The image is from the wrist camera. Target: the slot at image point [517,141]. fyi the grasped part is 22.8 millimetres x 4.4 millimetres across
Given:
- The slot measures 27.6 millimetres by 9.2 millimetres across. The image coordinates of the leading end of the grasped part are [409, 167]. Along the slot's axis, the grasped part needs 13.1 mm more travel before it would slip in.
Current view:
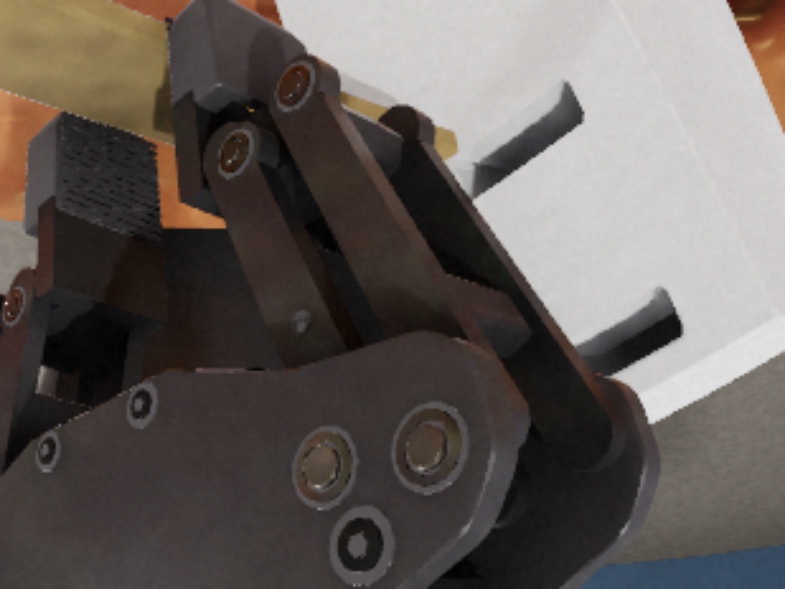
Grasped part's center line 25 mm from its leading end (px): [310, 136]
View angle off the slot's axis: 36°
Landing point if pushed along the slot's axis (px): [455, 176]
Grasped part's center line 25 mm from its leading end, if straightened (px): [307, 144]
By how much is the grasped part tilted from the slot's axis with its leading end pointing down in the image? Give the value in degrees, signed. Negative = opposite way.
3
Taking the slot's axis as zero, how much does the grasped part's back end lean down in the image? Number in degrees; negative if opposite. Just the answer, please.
-3
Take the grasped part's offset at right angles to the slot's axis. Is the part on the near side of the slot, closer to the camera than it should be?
No
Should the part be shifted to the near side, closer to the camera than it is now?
Yes
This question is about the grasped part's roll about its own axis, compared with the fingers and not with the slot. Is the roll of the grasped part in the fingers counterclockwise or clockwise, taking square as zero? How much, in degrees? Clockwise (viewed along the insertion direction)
10° clockwise
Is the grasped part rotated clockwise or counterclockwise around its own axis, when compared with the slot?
Clockwise
